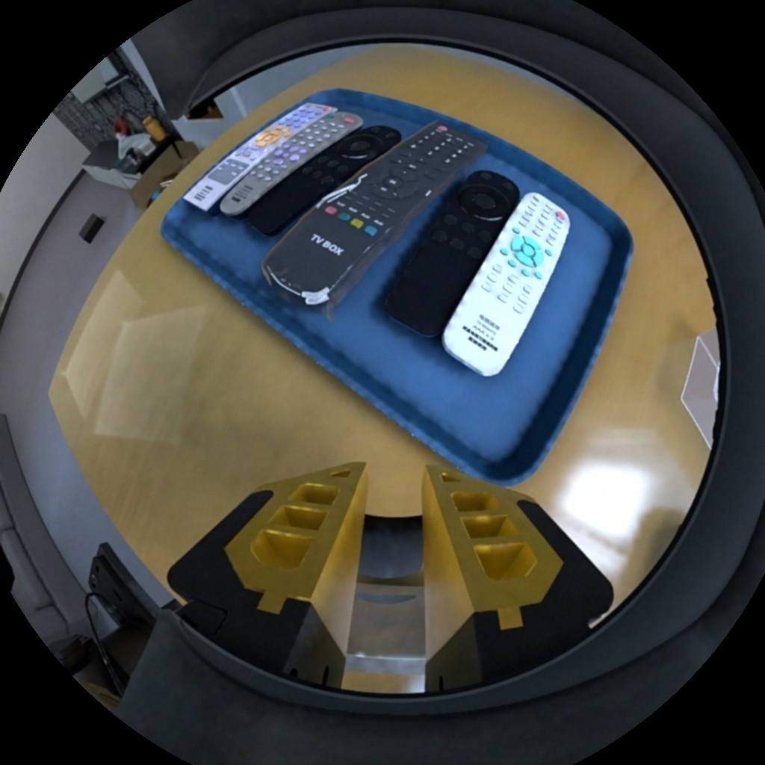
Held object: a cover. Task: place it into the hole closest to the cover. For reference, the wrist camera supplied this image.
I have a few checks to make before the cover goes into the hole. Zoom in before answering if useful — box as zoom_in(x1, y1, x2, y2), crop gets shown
zoom_in(260, 420, 500, 660)
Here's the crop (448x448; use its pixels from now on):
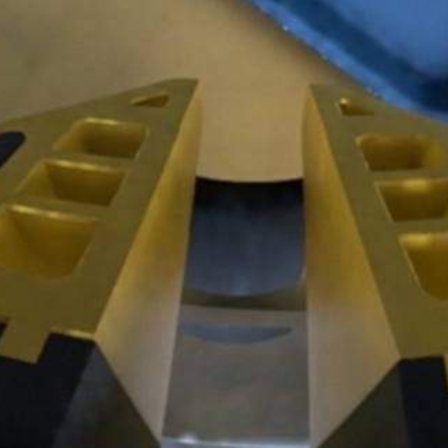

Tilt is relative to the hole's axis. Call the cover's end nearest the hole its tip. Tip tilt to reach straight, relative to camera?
16° toward the camera.

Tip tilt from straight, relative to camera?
16° away from the camera.

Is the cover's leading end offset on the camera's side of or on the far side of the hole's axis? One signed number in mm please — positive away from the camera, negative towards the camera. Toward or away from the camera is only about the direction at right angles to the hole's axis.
+2

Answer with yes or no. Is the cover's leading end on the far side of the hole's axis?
yes
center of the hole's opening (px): x=228, y=334
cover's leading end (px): x=229, y=285
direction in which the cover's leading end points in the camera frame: [-0.02, 0.83, 0.55]
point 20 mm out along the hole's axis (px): x=230, y=298
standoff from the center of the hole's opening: 24 mm
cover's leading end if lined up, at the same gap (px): x=230, y=291
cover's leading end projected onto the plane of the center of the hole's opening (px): x=227, y=328
